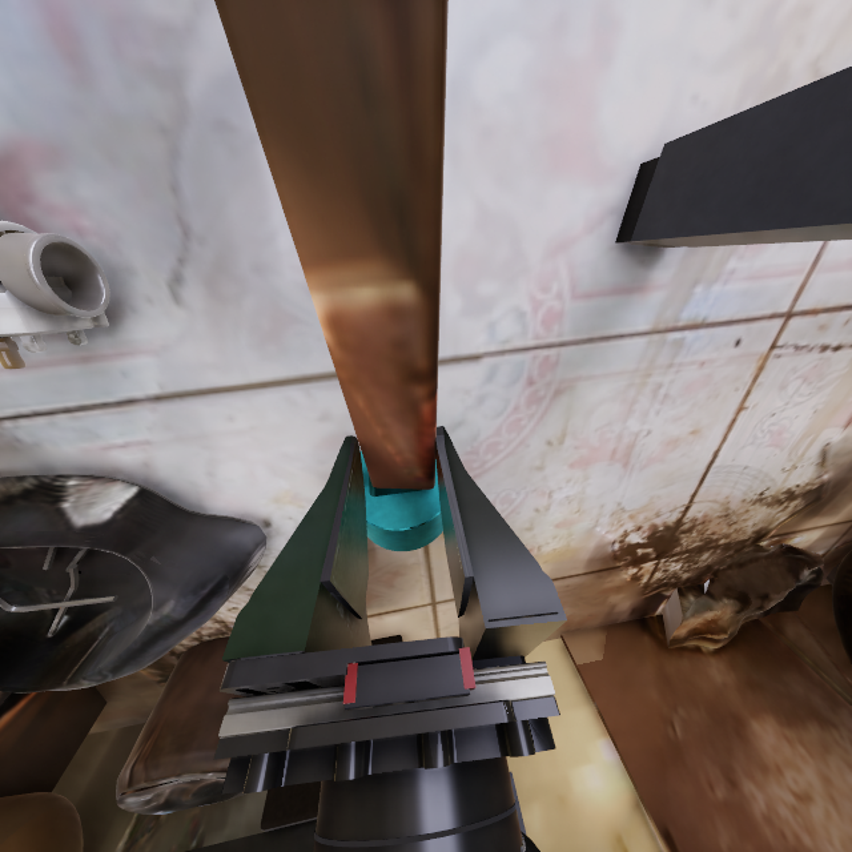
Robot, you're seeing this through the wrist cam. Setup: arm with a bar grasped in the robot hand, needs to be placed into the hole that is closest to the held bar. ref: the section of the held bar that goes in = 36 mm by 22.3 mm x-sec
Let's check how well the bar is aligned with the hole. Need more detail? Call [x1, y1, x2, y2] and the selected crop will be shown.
[250, 240, 560, 550]
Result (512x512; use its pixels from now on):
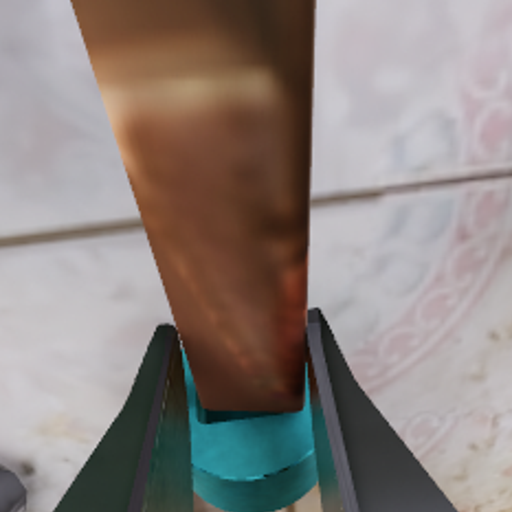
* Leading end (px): [254, 382]
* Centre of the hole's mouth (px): [247, 389]
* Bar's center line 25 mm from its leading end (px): [249, 342]
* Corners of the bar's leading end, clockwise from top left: [208, 355], [306, 357], [304, 412], [199, 409]
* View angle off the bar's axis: 30 degrees
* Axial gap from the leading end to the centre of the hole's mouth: 3 mm
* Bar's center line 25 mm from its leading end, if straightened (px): [248, 340]
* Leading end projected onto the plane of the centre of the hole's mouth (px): [255, 387]

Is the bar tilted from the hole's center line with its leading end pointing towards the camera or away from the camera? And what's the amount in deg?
1 degree away

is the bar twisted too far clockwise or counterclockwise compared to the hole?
clockwise

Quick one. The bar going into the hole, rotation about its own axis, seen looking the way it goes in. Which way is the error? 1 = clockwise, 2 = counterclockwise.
1

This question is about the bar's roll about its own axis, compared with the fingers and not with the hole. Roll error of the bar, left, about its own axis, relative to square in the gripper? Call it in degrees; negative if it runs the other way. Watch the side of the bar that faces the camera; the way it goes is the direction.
7

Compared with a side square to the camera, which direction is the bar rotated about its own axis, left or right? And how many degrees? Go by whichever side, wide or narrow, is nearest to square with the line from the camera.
12 degrees left
